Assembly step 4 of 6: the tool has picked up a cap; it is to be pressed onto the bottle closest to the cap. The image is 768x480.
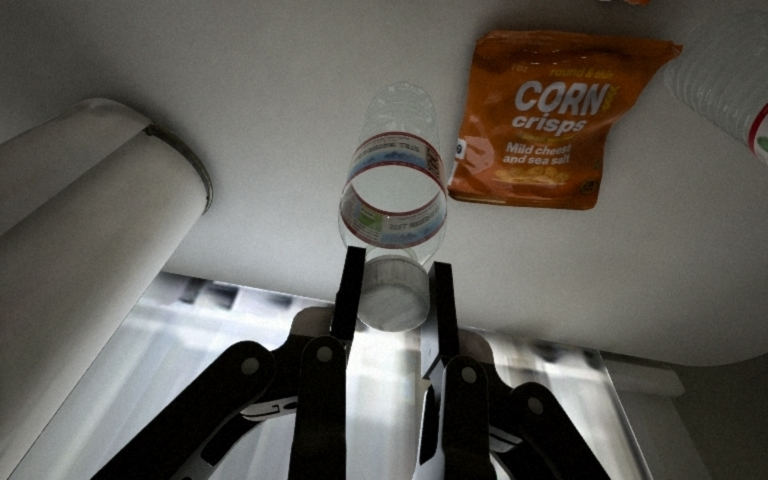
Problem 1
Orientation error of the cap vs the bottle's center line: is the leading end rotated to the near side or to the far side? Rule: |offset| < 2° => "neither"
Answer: Far side

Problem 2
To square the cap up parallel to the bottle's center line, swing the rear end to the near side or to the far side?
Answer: Far side

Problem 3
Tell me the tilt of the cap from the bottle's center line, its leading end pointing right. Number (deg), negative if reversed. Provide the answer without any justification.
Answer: -1

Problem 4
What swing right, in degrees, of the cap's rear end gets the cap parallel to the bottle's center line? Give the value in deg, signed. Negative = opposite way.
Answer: -1

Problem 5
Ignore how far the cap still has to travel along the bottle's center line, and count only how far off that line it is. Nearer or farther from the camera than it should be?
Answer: nearer

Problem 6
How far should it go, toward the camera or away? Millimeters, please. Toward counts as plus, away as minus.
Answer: -23.3 mm

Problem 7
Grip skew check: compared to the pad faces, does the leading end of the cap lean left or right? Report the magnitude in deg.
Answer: Right, 1°
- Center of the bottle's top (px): (388, 262)
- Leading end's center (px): (393, 281)
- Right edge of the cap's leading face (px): (428, 284)
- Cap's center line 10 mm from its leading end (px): (392, 300)
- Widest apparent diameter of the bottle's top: 58 px
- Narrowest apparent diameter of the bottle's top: 39 px
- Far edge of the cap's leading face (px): (390, 305)
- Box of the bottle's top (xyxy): [359, 242, 417, 281]
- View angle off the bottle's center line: 48°
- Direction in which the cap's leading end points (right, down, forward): [0.05, -0.62, 0.79]
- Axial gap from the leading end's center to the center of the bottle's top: 30.6 mm
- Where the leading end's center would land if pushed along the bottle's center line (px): (396, 229)
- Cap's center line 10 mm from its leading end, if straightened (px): (391, 302)
